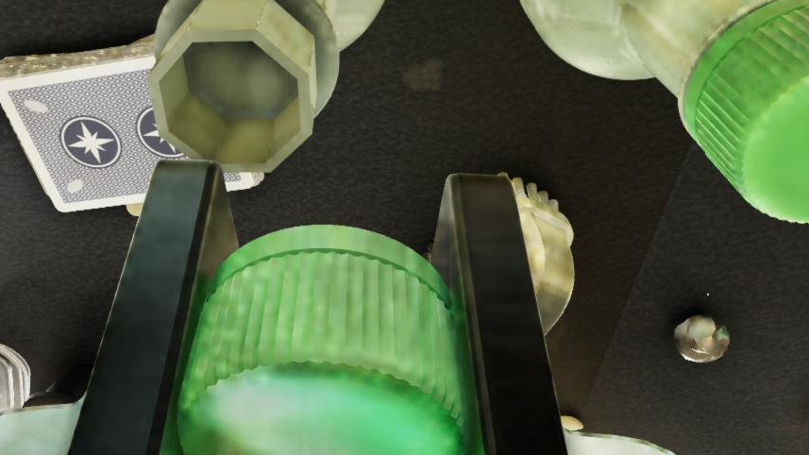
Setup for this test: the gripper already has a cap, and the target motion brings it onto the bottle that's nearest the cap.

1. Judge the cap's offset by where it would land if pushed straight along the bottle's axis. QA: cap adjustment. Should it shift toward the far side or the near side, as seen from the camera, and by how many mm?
Near side, 10.5 mm

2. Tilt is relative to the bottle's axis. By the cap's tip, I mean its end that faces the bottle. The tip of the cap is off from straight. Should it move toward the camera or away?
away

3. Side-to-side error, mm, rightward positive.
15.0 mm

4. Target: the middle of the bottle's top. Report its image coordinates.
(231, 106)

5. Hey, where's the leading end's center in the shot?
(328, 317)

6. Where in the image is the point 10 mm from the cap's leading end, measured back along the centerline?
(323, 399)

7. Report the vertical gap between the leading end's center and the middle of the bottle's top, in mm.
22.5

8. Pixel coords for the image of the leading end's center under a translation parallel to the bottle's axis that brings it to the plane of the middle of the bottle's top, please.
(334, 194)
